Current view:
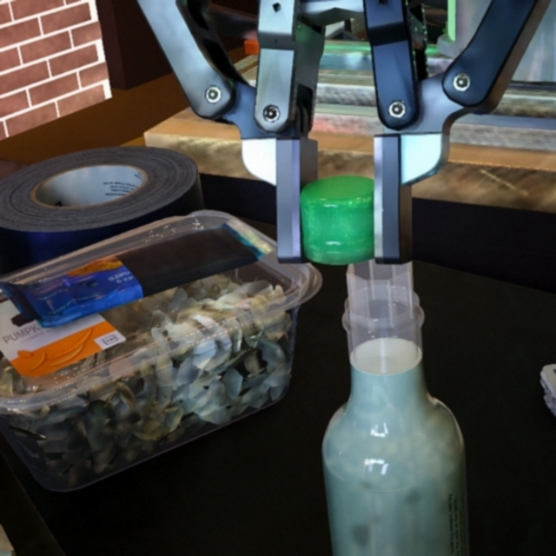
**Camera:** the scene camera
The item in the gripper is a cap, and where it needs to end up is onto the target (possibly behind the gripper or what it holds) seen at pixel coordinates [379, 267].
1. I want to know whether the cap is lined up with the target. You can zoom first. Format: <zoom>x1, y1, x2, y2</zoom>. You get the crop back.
<zoom>250, 120, 450, 320</zoom>
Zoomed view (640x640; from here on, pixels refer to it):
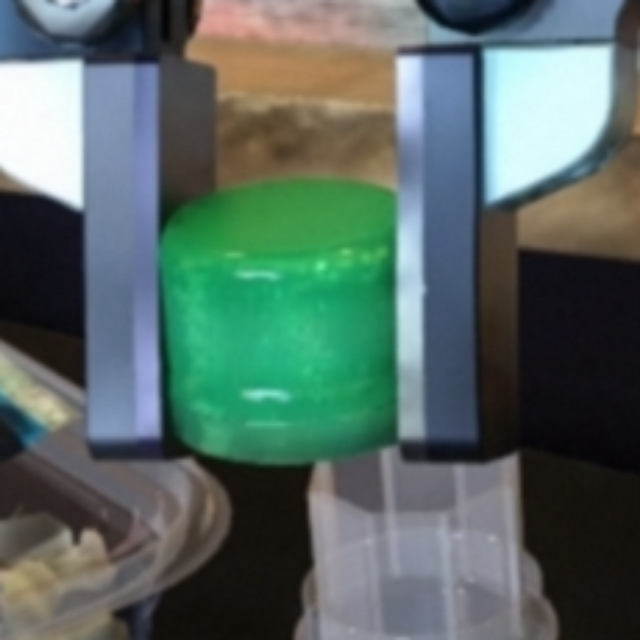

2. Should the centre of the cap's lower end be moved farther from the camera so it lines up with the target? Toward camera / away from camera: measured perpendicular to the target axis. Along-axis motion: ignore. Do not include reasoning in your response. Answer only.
yes

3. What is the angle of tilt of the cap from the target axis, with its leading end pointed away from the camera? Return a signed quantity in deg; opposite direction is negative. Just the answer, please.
-4

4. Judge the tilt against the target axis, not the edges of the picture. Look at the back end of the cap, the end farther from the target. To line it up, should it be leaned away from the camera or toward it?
Toward it

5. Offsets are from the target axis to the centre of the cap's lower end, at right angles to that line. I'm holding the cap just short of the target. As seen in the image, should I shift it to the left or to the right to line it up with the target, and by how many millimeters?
To the right, 10.1 mm
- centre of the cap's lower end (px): (303, 414)
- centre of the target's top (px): (415, 471)
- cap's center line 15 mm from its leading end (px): (292, 264)
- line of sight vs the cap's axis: 68 degrees
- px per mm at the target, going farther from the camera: 4.7
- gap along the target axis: 7.7 mm
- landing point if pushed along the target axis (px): (310, 487)
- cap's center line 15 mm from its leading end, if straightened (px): (289, 268)
